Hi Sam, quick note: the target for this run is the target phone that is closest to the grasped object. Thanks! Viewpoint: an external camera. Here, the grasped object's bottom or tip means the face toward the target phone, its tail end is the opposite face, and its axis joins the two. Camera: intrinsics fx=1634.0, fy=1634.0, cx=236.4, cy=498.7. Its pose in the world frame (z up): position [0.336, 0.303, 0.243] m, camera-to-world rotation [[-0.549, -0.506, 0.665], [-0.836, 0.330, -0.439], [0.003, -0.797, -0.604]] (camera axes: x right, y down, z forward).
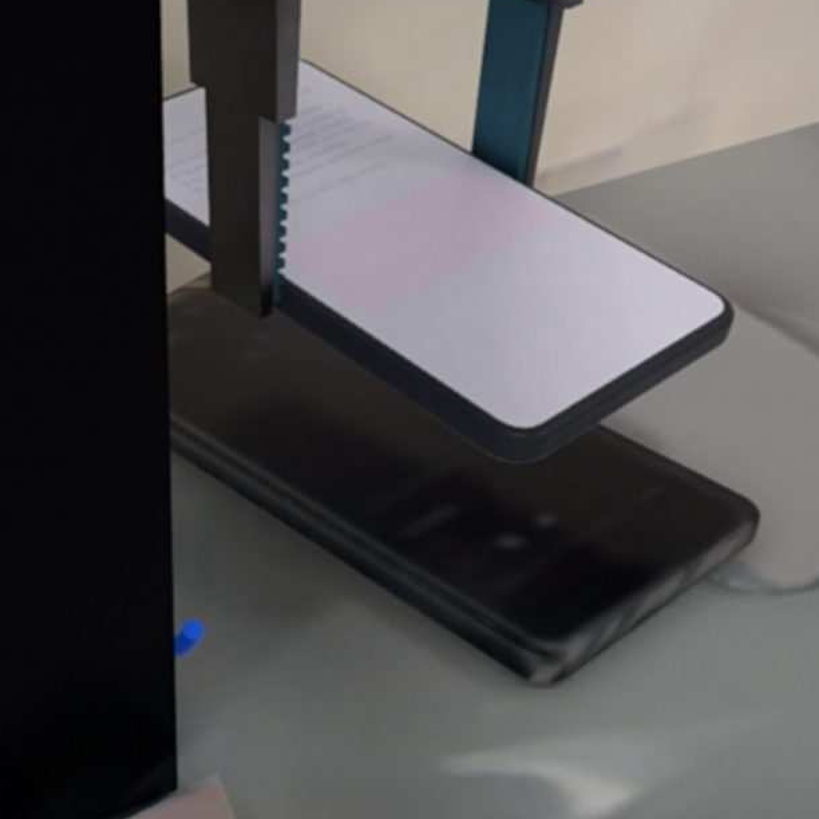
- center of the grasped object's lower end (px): [385, 244]
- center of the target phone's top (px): [378, 417]
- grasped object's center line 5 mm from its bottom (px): [387, 227]
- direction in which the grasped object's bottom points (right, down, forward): [-0.08, 0.74, 0.67]
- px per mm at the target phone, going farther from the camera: 2.2
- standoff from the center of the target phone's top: 43.4 mm
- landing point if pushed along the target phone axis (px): [375, 394]
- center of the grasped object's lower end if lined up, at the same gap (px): [389, 265]

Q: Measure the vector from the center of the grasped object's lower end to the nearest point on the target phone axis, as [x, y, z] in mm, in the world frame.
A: [-8.9, 5.6, 0.0]

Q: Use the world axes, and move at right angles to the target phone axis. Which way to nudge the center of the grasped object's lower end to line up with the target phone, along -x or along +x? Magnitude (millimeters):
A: -x, 8.9 mm

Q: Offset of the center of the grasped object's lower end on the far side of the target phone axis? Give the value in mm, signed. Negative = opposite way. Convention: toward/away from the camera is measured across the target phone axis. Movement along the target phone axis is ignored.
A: 10.4

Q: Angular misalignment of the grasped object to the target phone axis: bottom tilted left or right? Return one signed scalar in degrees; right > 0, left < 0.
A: -5

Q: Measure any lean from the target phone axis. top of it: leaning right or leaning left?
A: right

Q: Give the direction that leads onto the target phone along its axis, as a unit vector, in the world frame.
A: [0.00, 0.00, -1.00]

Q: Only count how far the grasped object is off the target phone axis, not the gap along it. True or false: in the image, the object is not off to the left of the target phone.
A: False

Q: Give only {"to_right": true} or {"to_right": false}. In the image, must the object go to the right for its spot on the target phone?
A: {"to_right": true}
